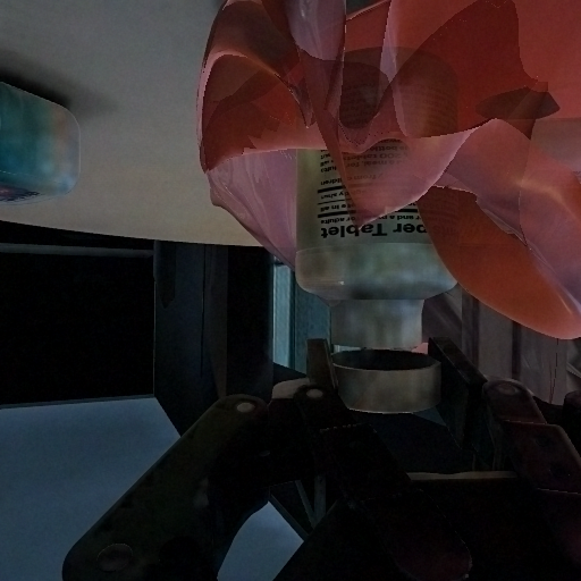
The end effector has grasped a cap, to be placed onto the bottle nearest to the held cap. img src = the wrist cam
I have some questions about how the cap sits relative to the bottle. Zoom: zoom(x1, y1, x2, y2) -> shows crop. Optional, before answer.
zoom(290, 270, 460, 440)
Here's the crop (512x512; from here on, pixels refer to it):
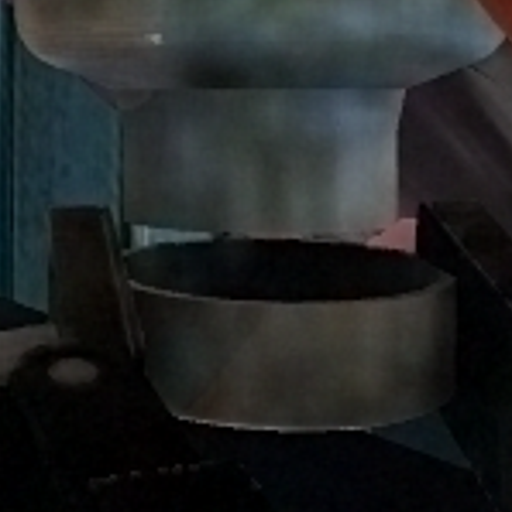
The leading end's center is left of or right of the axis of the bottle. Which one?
right
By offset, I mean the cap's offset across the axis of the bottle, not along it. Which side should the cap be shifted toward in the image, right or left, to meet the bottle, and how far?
Left, 2 mm
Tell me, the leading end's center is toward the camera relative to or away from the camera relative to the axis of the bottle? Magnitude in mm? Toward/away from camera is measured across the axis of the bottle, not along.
Unclear from this view: probably between 18 mm toward and 0 mm. A closer look or another angle would help.
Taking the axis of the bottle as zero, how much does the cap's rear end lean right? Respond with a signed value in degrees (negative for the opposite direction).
0
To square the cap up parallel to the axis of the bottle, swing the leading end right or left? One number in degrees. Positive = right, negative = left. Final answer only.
0
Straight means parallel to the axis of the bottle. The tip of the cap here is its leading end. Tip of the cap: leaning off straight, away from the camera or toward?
Toward
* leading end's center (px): (273, 267)
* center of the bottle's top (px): (258, 220)
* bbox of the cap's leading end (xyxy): [99, 236, 456, 306]
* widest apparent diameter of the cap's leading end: 357 px
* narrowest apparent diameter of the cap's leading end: 68 px
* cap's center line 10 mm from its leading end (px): (274, 354)
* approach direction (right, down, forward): [0.00, -1.00, 0.02]
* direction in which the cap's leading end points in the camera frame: [-0.01, -1.00, -0.05]
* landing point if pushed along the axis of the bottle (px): (273, 222)
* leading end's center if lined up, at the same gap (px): (258, 263)
